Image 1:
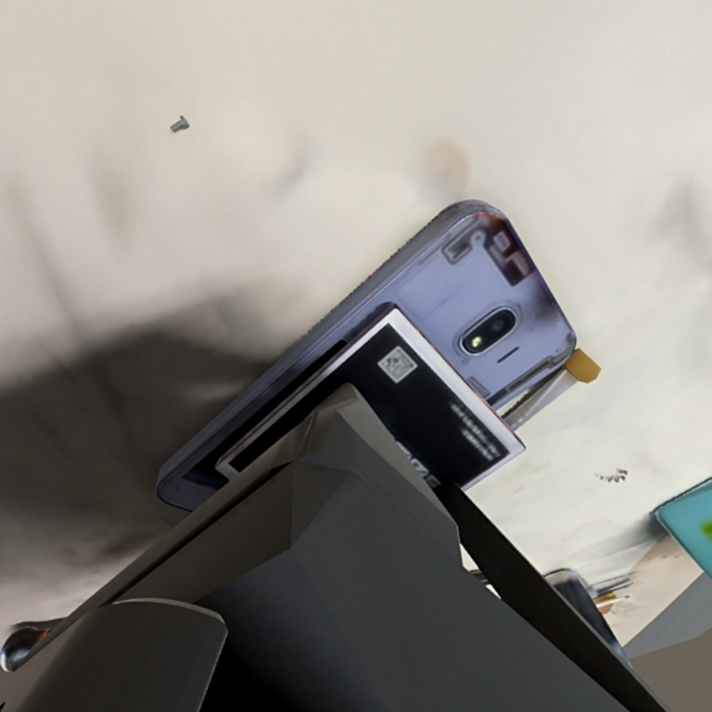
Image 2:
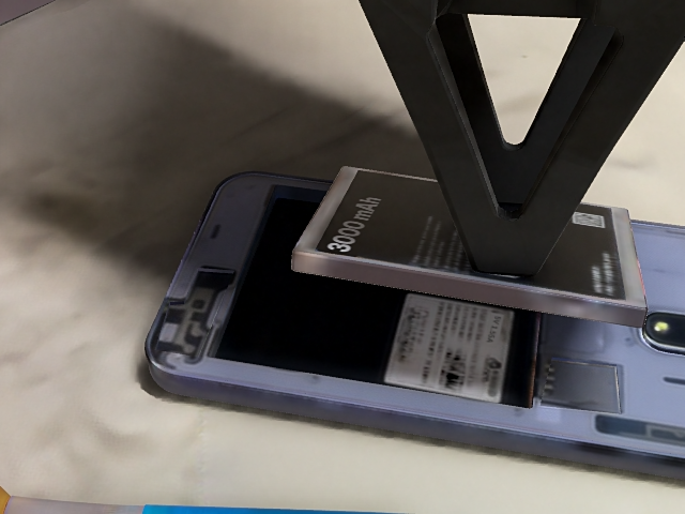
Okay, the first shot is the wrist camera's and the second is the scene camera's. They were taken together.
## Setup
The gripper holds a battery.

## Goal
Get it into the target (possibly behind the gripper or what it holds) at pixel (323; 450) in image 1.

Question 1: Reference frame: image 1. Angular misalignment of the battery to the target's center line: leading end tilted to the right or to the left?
right
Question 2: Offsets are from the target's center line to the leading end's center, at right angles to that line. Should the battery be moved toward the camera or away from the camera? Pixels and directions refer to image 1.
away from the camera
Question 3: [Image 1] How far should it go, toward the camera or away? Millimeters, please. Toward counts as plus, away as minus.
-13.7 mm
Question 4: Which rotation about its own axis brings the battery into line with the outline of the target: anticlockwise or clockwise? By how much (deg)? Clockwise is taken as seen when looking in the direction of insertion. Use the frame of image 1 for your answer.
clockwise, 1°
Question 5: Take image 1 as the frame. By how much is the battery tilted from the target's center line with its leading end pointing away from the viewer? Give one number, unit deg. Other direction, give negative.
19
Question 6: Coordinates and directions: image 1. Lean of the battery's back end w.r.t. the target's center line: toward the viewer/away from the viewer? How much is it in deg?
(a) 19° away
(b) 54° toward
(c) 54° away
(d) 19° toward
d
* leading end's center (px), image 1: x=367, y=449
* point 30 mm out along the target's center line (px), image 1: x=336, y=524
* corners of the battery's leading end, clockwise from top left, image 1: x=218, y=458, x=394, y=301, x=522, y=440, x=346, y=562
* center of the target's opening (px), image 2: x=390, y=284
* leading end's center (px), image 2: x=472, y=246
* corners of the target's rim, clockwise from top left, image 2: x=275, y=183, x=552, y=219, x=533, y=410, x=206, y=357
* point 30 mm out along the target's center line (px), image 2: x=392, y=198
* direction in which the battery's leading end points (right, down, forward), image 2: [-0.09, 0.91, 0.41]
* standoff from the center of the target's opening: 15.1 mm
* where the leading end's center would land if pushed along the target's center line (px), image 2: x=468, y=287
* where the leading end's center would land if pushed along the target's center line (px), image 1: x=357, y=417
